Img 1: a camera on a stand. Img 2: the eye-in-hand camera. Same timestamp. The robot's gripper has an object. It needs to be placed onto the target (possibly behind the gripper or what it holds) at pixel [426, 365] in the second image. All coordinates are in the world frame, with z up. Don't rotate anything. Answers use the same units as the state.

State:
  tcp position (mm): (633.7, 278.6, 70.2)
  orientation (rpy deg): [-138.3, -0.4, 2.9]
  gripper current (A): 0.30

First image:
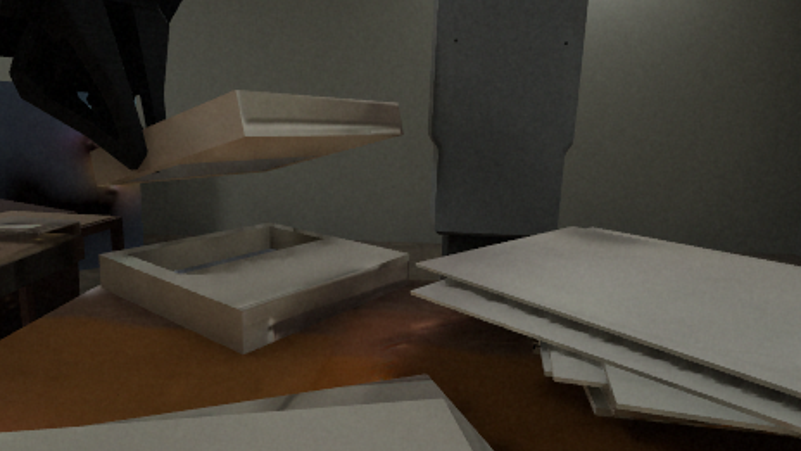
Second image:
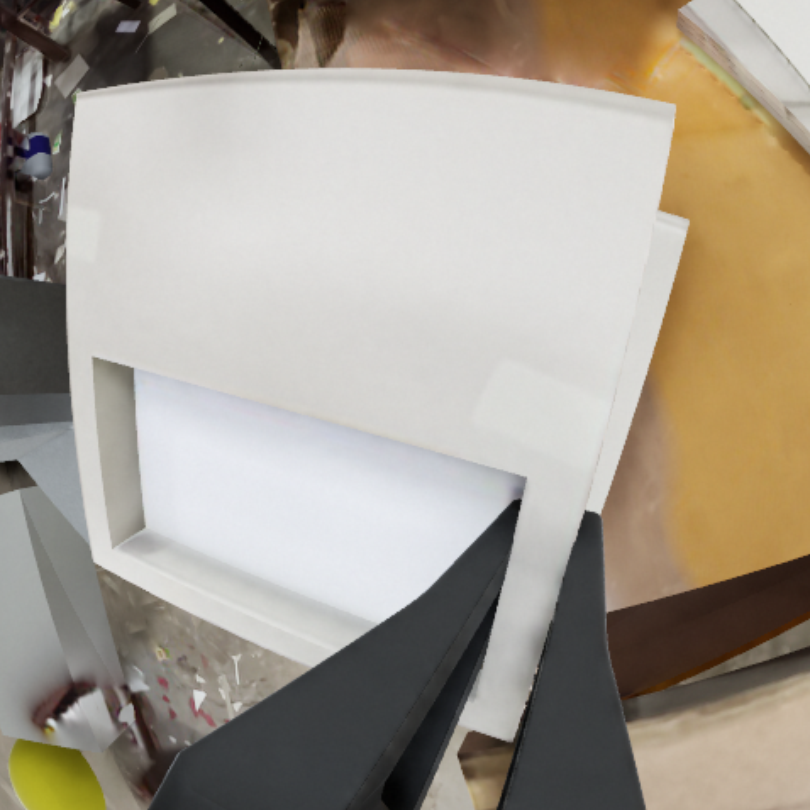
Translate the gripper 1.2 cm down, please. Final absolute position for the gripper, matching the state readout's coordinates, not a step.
(633.7, 278.6, 58.2)
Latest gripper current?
0.30 A
